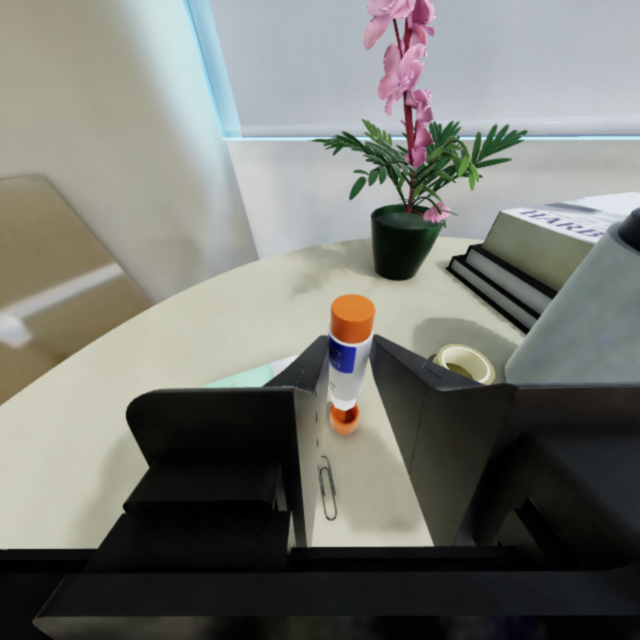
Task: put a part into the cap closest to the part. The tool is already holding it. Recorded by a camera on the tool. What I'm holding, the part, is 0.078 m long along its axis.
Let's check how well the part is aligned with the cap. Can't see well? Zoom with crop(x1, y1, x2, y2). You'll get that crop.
crop(240, 310, 380, 450)
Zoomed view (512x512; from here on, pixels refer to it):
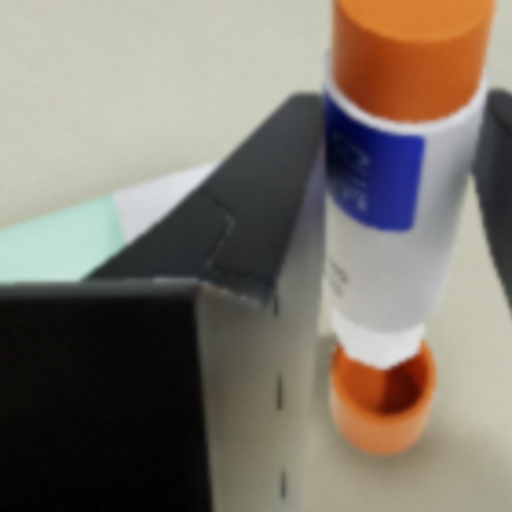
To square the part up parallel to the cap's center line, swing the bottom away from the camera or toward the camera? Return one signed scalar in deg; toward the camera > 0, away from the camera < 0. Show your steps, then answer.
Bottom at (378, 323)
50 mm back along its center line: (397, 145)
If it were straight, that would be at (392, 154)
The difference has a component of 9.8 px away from the camera
At about 5.9 px/mm, that's 9.8 / 5.9 = 1.7 mm
Its top leans asin(1.7 / 50) = 2° that way, so its bottom points toward the camera
=> -2
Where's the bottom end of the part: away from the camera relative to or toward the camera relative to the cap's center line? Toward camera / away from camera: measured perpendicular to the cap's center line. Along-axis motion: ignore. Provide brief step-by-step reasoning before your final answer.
Bottom at (378, 323), cap at (383, 369)
Gap along the axis ≈ 25.4 mm
Pushed straight in, it lands at (374, 380)
Its miss has a component of 12.0 px toward the camera
Scale that way ≈ 4.93 px/mm
Offset = 12.0 / 4.93 = 2.4 mm
=> Toward
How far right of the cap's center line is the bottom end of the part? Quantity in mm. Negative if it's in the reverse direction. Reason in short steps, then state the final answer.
Bottom at (378, 323), cap at (383, 369)
Gap along the axis ≈ 25.4 mm
Pushed straight in, it lands at (374, 380)
Its miss has a component of 8.0 px left
Scale that way ≈ 4.99 px/mm
Offset = 8.0 / 4.99 = 1.6 mm
=> -1.6
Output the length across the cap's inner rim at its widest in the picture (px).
93 px
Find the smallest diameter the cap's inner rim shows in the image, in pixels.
87 px
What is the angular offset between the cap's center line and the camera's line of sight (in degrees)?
23°
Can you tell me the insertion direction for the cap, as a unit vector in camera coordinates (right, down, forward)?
[0.04, 0.71, 0.70]
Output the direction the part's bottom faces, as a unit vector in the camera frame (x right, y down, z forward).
[0.02, 0.73, 0.68]
